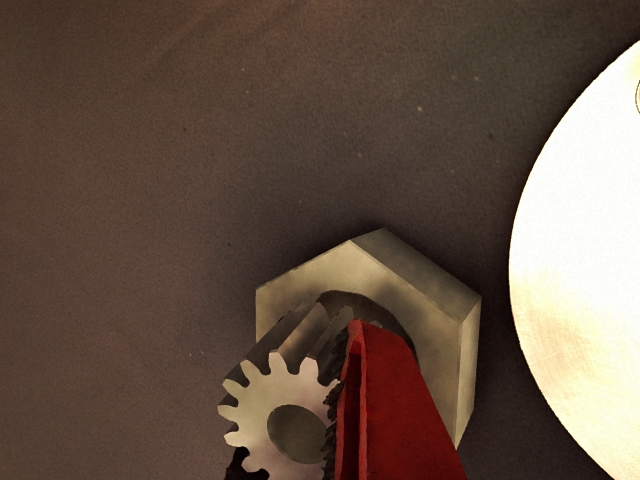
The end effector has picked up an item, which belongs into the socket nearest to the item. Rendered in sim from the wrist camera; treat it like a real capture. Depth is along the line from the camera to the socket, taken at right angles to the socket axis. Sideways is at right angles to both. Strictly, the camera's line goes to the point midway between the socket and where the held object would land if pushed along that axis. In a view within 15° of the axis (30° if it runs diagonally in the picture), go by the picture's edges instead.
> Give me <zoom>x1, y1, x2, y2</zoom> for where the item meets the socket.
<zoom>190, 180, 490, 480</zoom>
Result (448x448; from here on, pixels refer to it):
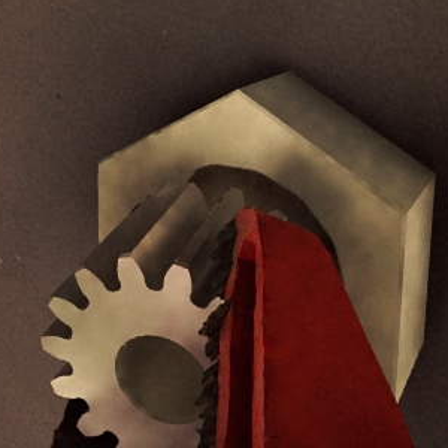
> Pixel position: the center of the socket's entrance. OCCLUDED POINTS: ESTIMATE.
(232, 277)
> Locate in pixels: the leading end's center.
(217, 288)
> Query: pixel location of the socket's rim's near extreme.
(310, 208)
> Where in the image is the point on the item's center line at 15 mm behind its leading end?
(187, 338)
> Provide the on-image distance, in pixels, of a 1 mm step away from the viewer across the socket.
4.4
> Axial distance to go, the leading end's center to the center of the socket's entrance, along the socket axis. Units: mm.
5.8 mm
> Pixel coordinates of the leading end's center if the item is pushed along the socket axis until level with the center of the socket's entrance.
(230, 276)
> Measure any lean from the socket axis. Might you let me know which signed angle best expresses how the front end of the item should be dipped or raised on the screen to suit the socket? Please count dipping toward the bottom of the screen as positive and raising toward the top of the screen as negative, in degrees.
+11°
